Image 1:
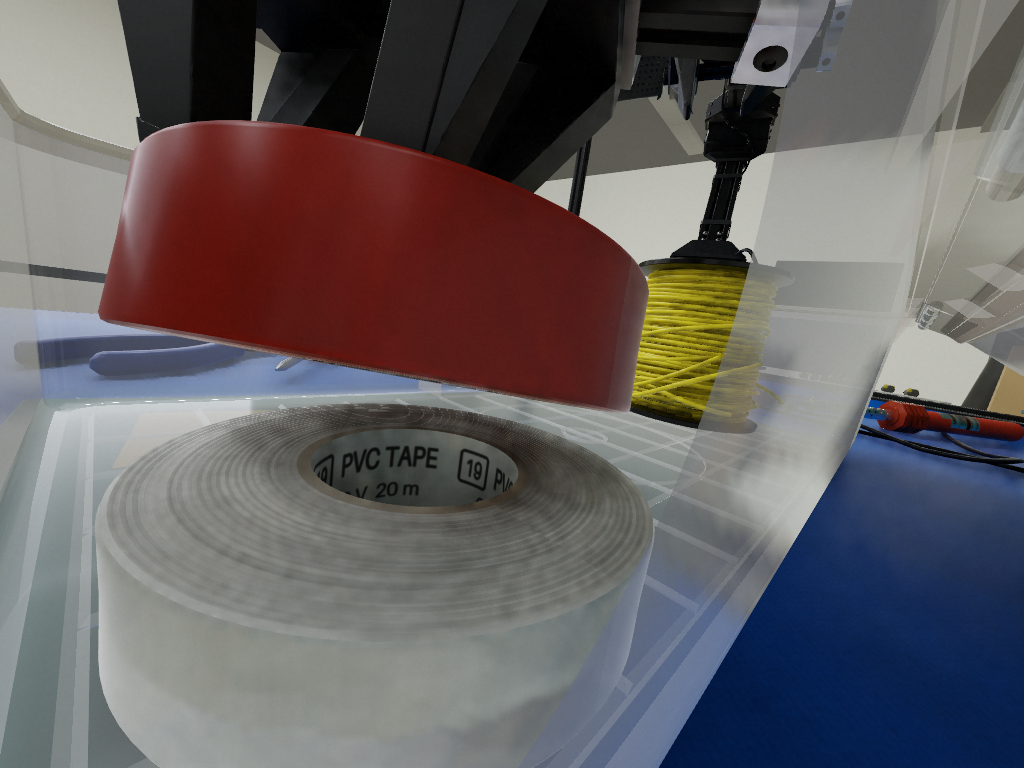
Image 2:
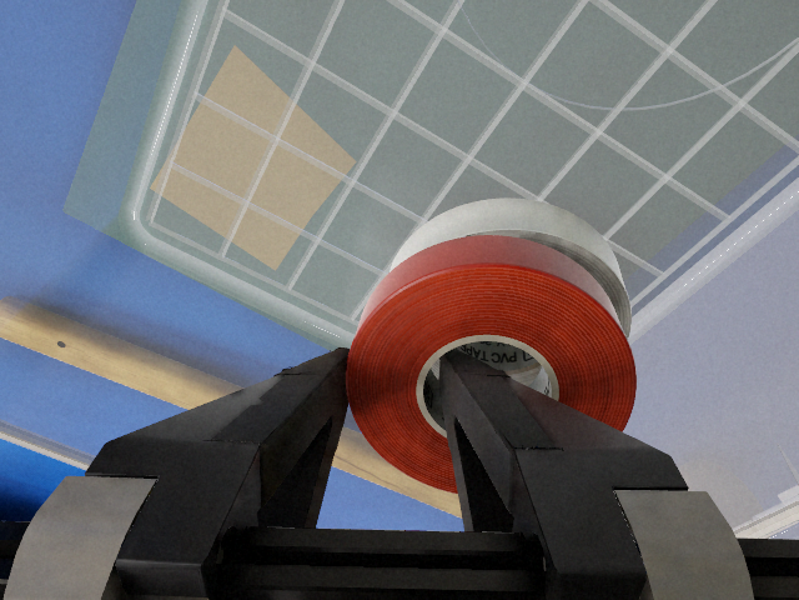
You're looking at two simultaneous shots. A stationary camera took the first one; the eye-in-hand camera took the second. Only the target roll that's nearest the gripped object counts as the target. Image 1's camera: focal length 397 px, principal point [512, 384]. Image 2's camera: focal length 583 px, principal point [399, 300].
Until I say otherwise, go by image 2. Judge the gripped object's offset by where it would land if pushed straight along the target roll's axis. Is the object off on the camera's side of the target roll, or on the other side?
the camera's side

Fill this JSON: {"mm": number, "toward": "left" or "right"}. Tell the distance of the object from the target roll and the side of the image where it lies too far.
{"mm": 5, "toward": "left"}

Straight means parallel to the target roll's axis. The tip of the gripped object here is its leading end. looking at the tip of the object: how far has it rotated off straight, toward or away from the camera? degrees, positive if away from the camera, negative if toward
+11°

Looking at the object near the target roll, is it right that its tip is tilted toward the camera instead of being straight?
No

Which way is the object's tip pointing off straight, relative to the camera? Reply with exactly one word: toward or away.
away
